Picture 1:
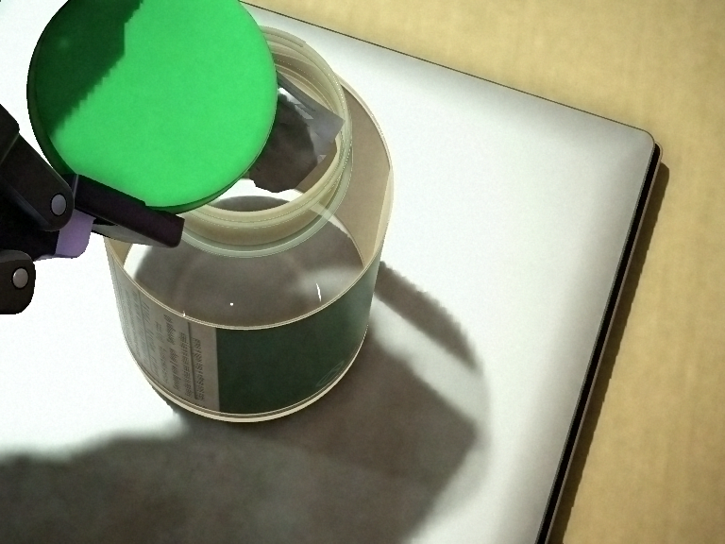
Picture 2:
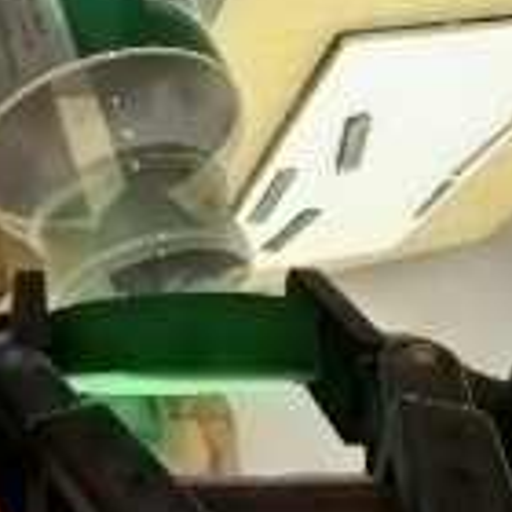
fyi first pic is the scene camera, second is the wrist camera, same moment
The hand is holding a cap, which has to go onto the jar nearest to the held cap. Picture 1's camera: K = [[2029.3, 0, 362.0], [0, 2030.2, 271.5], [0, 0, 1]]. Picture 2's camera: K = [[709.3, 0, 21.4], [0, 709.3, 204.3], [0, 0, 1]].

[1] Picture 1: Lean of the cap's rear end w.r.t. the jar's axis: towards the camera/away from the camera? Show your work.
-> Leading end at (150, 94)
10 mm back along its center line: (155, 88)
If it were straight, that would be at (148, 78)
The difference has a component of 9.6 px towards the camera
At about 3.9 px/mm, that's 9.6 / 3.9 = 2.5 mm
Its rear end leans asin(2.5 / 10) = 14° that way, so its leading end points away from the camera
Final answer: towards

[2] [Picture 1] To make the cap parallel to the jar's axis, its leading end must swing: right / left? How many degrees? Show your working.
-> Leading end at (150, 94)
10 mm back along its center line: (155, 88)
If it were straight, that would be at (148, 78)
The difference has a component of 6.9 px right
At about 4.24 px/mm, that's 6.9 / 4.24 = 1.6 mm
Its rear end leans asin(1.6 / 10) = 9° that way, so its leading end points left
Final answer: 9° right
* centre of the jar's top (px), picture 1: (244, 118)
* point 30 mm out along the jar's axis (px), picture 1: (245, 71)
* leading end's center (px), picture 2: (172, 319)
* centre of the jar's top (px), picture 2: (156, 297)
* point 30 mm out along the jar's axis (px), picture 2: (194, 411)
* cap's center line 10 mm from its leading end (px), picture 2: (176, 366)
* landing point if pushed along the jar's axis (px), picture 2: (152, 261)
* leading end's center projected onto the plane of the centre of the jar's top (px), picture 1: (152, 117)

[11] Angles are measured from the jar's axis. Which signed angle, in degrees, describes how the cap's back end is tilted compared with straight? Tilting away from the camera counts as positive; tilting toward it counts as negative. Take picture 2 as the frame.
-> +9°
